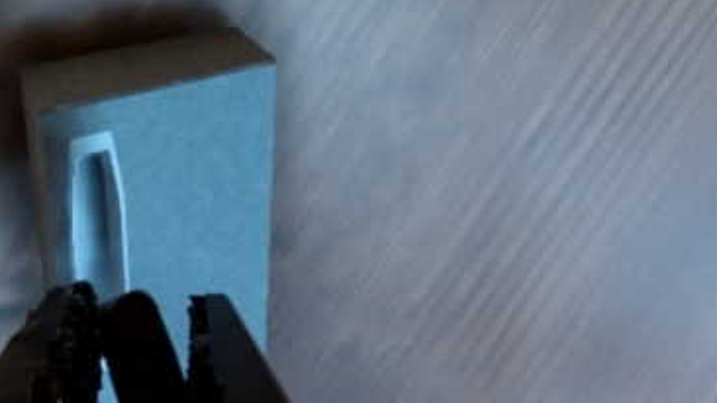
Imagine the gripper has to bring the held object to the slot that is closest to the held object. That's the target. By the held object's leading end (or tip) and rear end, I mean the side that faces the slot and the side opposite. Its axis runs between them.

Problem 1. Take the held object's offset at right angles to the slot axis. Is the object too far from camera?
No
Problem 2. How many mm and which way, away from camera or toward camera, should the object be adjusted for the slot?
7.4 mm away from the camera.
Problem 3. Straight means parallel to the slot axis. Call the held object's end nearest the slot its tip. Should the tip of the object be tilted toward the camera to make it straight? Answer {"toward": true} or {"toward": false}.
{"toward": false}
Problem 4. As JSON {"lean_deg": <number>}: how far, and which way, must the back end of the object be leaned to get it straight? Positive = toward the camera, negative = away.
{"lean_deg": 22.2}
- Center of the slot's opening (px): (99, 261)
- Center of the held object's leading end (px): (122, 316)
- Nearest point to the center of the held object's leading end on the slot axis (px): (137, 349)
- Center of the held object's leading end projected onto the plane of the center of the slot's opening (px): (86, 231)
